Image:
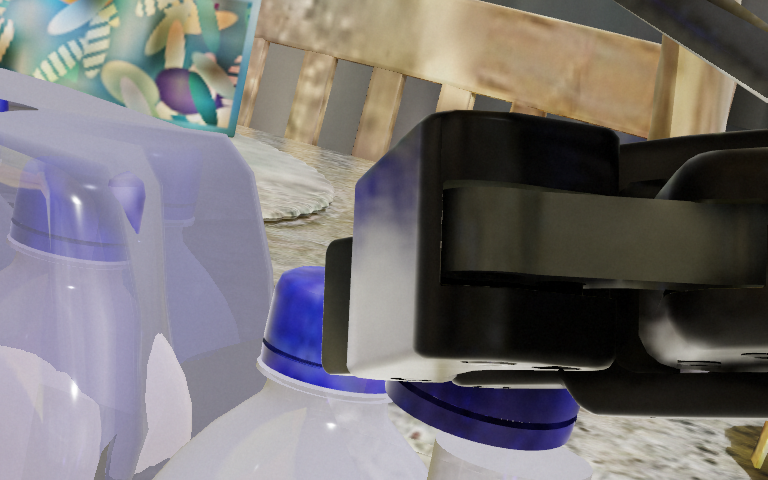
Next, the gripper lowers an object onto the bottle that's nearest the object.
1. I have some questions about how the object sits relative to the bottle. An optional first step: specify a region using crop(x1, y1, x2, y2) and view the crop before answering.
crop(280, 20, 740, 480)
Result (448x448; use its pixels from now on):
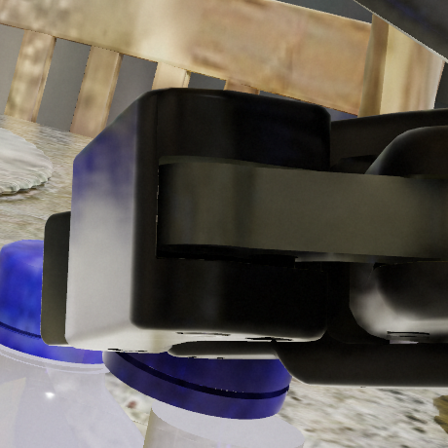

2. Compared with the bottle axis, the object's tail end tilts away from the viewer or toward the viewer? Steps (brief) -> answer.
If it were straight, the object would be seen about 76° from end-on
It's seen about 71° from end-on
Its tail end leans 76 - 71 = 5° toward the viewer, so its lower end points away from the viewer
Final answer: Toward

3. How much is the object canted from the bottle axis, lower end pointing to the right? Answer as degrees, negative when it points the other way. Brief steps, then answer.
Lower end at (192, 379)
10 mm back along its center line: (208, 323)
If it were straight, that would be at (205, 321)
The difference has a component of 3.7 px to the right
At about 6.17 px/mm, that's 3.7 / 6.17 = 0.6 mm
Its tail end leans asin(0.6 / 10) = 3° that way, so its lower end points to the left
Final answer: -3

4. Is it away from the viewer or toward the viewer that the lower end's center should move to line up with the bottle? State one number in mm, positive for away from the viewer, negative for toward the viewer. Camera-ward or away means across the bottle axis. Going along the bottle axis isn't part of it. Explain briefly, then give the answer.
Lower end at (192, 379), bottle at (228, 421)
Gap along the axis ≈ 6.8 mm
Pushed straight on, it lands at (183, 419)
Its miss has a component of 8.1 px toward the viewer
Scale that way ≈ 1.58 px/mm
Offset = 8.1 / 1.58 = 5.1 mm
Final answer: 5.1
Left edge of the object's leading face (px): (101, 352)
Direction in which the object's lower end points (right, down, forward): [-0.26, 0.93, 0.25]
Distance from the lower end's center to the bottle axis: 8.9 mm
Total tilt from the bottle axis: 6°
